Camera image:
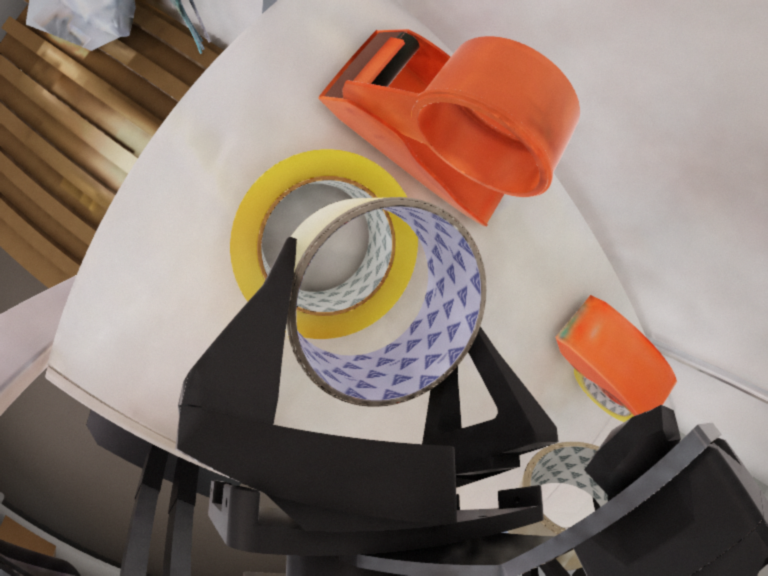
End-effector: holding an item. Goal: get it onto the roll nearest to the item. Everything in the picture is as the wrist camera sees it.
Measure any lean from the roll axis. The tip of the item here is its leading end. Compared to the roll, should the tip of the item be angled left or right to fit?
Right.
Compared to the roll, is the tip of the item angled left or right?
Left.
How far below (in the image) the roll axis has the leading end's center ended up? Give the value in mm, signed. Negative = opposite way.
+13.4
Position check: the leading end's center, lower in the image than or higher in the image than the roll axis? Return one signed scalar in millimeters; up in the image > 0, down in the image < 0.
-13.4
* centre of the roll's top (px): x=329, y=248
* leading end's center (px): x=360, y=283
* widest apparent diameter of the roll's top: 194 px
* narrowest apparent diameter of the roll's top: 184 px
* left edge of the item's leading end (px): x=275, y=292
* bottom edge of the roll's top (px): x=333, y=339
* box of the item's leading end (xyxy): [275, 198, 433, 360]
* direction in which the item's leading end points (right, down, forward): [-0.38, -0.23, 0.89]
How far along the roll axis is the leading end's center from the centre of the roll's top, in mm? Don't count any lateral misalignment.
Unclear from nearly end-on: roughly 24 to 45 mm. A side view would settle it.
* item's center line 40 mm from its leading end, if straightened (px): x=389, y=309
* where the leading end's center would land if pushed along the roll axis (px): x=344, y=270
